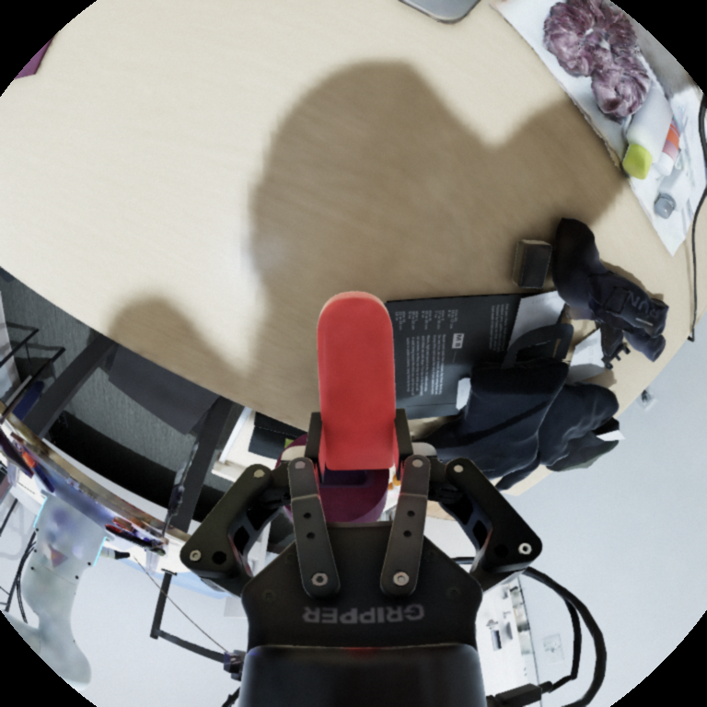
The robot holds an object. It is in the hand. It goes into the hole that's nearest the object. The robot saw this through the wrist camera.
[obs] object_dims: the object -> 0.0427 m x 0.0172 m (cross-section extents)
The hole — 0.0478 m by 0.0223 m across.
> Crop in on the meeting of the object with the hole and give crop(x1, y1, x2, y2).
crop(280, 290, 550, 560)
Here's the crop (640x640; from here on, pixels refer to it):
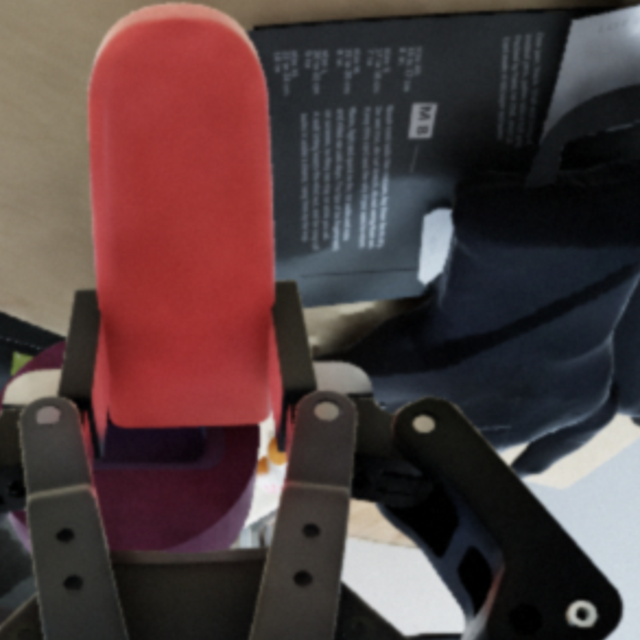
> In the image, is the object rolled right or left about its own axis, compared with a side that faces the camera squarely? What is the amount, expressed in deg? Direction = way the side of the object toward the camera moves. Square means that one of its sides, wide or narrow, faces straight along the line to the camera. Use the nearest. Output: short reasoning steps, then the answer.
Across its leading end, its midline runs from (110, 404) to (269, 400)
Square to the camera, that would run from (110, 405) to (269, 399)
So it's rolled about 0°
Answer: 0°
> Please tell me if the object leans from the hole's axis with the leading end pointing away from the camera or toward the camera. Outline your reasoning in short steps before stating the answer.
If it were straight, the object would be seen about 35° from end-on
It's seen about 41° from end-on
Its back end leans 41 - 35 = 6° away from the camera, so its leading end points toward the camera
Answer: toward
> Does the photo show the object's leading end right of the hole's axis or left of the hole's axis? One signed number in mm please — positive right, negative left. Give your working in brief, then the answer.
Leading end at (190, 403), hole at (120, 429)
Gap along the axis ≈ 13.2 mm
Pushed straight in, it lands at (190, 429)
Its miss has a component of 69.8 px right
Scale that way ≈ 3.56 px/mm
Offset = 69.8 / 3.56 = 19.6 mm
Answer: 19.6
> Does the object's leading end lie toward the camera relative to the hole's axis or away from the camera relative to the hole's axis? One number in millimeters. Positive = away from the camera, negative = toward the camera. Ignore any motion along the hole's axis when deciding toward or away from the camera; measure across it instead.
-1.8
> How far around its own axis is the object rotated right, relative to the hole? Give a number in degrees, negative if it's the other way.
0
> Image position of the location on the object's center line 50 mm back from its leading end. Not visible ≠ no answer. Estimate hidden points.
(185, 255)
